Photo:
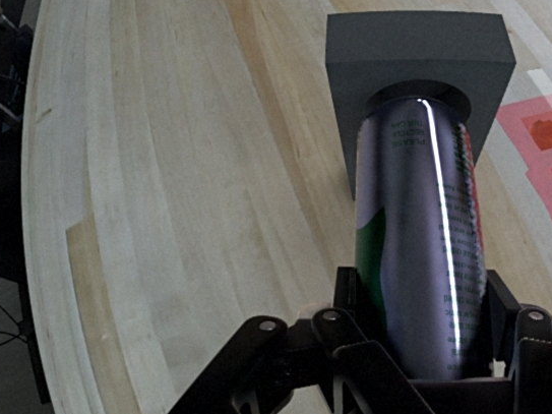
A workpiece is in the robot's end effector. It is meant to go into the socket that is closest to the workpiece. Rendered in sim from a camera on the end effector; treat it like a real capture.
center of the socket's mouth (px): (417, 113)
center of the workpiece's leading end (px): (412, 126)
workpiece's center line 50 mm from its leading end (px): (417, 215)
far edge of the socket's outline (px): (419, 141)
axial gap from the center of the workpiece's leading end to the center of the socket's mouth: 11 mm
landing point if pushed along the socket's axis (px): (410, 109)
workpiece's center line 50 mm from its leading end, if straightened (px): (419, 222)
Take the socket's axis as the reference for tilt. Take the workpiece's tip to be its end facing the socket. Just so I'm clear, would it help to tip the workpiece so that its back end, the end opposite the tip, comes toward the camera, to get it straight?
No
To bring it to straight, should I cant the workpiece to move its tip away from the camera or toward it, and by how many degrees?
Tip toward the camera, 9°
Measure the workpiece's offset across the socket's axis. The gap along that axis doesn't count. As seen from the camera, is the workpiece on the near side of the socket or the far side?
near
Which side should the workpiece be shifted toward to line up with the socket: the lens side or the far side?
the far side
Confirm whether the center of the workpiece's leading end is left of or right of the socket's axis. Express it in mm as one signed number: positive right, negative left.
-3
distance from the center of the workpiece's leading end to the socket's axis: 5 mm
